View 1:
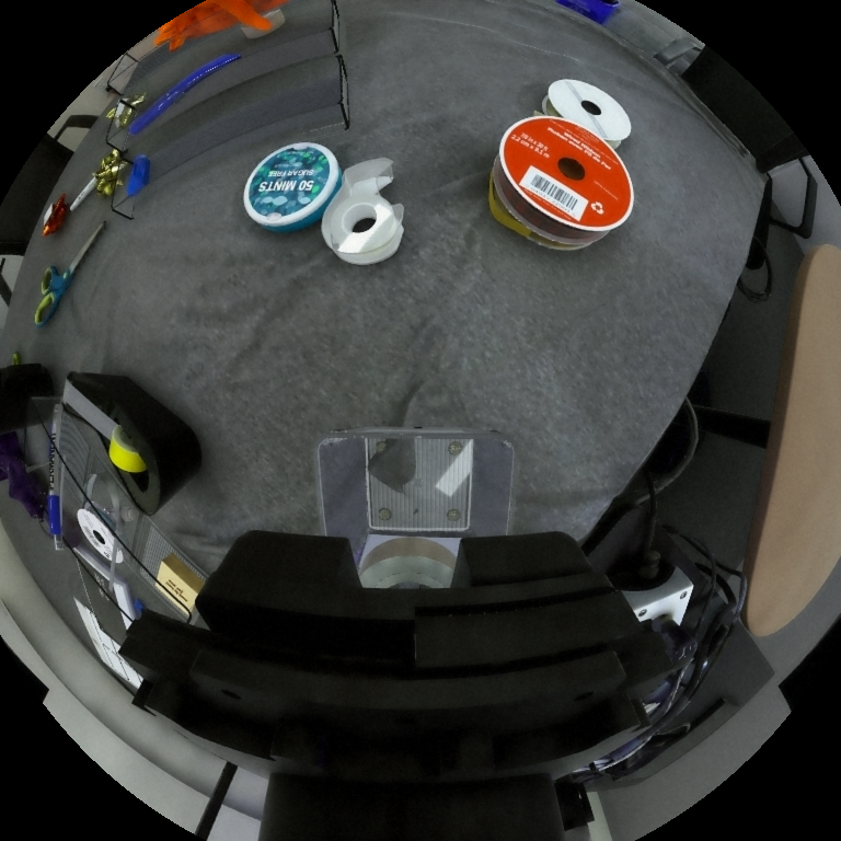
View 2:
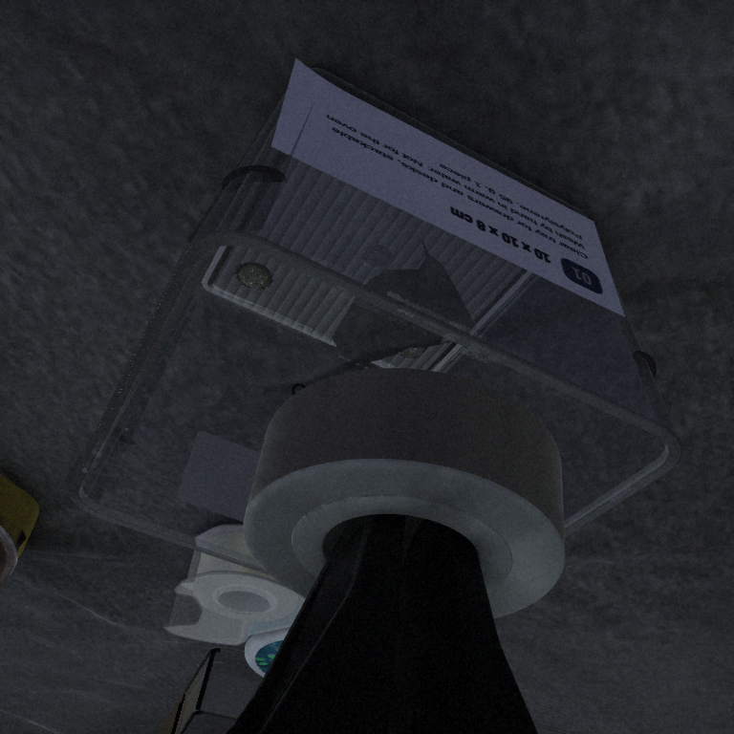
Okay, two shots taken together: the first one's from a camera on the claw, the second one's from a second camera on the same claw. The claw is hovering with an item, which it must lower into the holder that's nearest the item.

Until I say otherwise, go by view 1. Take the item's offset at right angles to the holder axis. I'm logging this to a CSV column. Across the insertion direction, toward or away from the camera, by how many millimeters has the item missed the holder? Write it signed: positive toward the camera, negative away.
-25.0
